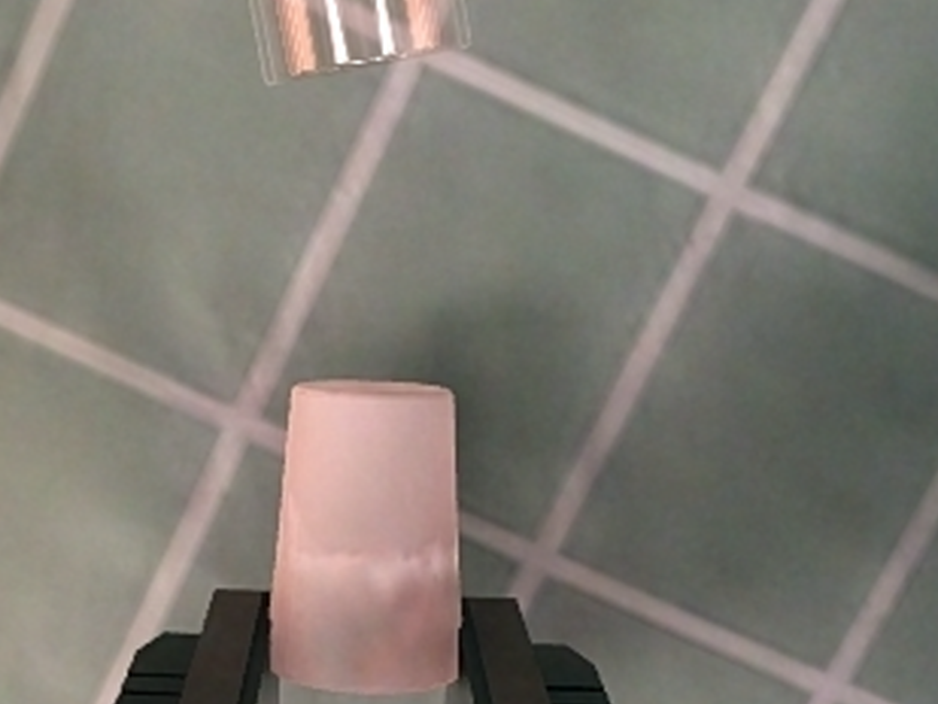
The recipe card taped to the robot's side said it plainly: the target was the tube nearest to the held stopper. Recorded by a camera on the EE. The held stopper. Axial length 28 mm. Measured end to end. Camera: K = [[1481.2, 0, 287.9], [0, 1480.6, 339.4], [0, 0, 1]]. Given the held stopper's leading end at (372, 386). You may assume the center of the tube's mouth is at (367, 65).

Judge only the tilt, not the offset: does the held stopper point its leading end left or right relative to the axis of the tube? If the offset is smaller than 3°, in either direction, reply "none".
Right

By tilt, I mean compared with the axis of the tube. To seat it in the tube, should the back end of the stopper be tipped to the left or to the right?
right

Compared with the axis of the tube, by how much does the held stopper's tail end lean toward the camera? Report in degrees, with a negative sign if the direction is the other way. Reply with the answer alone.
+9

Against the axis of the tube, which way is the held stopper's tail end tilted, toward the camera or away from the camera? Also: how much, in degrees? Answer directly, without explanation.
Toward, 9°

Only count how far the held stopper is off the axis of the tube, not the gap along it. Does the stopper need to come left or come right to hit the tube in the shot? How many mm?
Right, 5.0 mm
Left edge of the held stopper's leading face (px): (291, 383)
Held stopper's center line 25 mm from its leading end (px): (364, 637)
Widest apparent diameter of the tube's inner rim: 192 px
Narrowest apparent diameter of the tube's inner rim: 2 px
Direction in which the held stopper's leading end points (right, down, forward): [0.03, -1.00, -0.04]
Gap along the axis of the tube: 30.6 mm
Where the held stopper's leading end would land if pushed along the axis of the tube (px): (315, 75)
